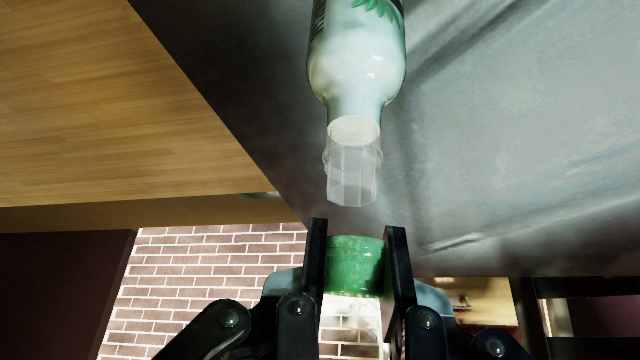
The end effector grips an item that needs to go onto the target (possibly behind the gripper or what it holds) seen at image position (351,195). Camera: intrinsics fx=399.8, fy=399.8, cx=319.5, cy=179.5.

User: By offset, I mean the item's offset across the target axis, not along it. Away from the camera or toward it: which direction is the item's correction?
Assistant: Toward the camera.
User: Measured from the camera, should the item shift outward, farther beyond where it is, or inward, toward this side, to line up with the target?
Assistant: Inward
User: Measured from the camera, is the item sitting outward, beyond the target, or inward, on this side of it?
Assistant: Outward
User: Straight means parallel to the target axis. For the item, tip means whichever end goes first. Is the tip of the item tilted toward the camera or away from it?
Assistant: toward
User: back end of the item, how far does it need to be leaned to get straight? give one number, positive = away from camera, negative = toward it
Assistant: -10.2°
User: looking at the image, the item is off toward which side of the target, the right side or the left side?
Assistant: the right side
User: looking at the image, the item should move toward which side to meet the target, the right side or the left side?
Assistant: the left side
